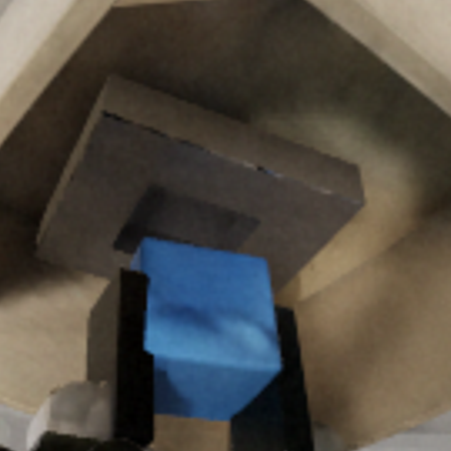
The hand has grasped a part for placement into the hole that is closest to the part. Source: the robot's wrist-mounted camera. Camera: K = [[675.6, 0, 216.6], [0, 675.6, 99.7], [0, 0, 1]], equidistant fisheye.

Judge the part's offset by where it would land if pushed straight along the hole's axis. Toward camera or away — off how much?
5.1 mm toward the camera.

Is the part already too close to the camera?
Yes

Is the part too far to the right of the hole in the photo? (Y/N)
Y

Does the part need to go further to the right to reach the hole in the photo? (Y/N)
N

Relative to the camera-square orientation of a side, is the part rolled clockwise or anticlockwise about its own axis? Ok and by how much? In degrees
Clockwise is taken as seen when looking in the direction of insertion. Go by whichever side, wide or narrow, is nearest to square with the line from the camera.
20 degrees clockwise

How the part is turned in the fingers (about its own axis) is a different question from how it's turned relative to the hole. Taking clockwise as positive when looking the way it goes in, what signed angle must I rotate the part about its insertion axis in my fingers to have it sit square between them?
6°

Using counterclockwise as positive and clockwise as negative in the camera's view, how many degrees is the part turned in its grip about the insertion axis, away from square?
+6°

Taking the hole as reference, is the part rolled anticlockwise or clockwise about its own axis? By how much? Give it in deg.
6 degrees anticlockwise

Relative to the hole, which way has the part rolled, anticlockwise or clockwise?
Anticlockwise

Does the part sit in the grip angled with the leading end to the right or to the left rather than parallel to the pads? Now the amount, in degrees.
0 degrees

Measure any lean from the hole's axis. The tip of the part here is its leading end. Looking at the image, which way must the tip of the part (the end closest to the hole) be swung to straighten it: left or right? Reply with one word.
right

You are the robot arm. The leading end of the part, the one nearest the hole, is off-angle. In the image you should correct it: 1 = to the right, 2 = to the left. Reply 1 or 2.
1
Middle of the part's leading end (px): [187, 280]
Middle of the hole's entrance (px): [184, 235]
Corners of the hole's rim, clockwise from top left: [150, 183], [263, 220], [213, 278], [110, 247]
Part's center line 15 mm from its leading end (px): [190, 335]
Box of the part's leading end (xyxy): [112, 233, 269, 319]
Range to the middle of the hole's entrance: 17.3 cm
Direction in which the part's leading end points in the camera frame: [-0.06, -0.63, 0.77]
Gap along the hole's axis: 17.6 mm
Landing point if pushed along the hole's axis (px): [190, 222]
